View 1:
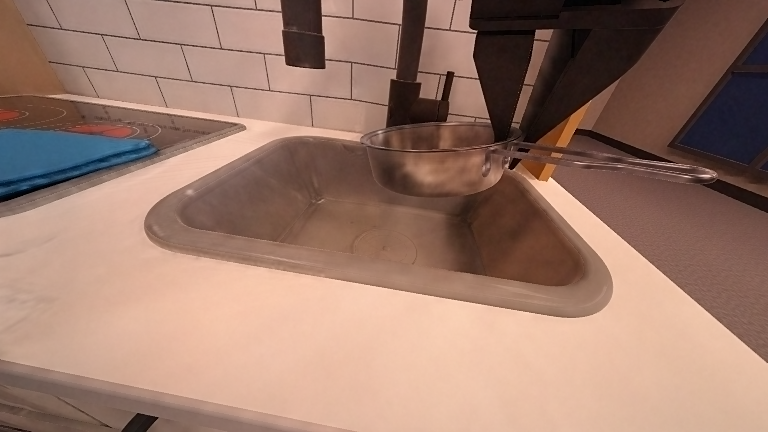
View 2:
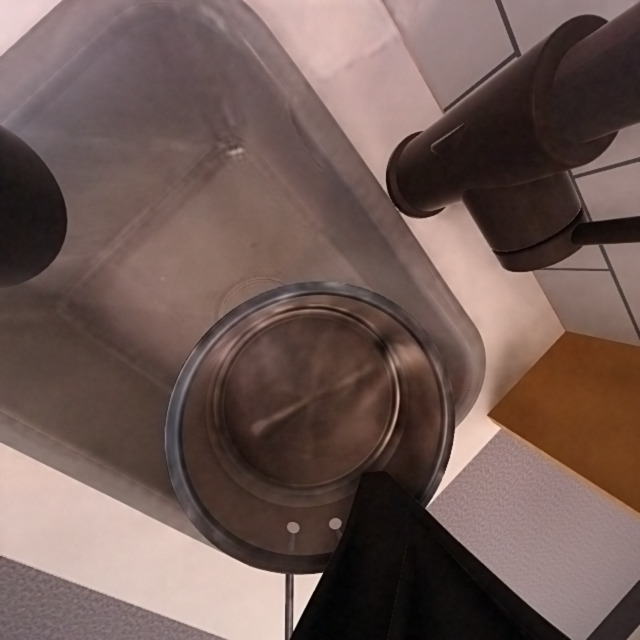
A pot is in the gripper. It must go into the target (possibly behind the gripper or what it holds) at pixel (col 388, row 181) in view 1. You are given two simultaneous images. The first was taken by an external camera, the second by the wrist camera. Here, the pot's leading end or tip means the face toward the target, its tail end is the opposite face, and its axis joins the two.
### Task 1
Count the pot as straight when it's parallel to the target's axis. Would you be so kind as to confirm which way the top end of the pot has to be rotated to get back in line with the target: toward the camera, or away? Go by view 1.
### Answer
Toward
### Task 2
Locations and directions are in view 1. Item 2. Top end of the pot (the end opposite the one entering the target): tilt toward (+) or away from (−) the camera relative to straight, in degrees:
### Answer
-3.8°
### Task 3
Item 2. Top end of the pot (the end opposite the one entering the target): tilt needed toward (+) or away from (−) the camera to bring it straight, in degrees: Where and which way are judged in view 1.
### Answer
3.8°
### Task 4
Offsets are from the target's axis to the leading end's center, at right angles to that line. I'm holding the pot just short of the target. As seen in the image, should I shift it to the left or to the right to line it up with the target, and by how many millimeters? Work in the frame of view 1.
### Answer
To the left, 32.2 mm
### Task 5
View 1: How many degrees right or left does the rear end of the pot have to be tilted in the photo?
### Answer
10.8° right.
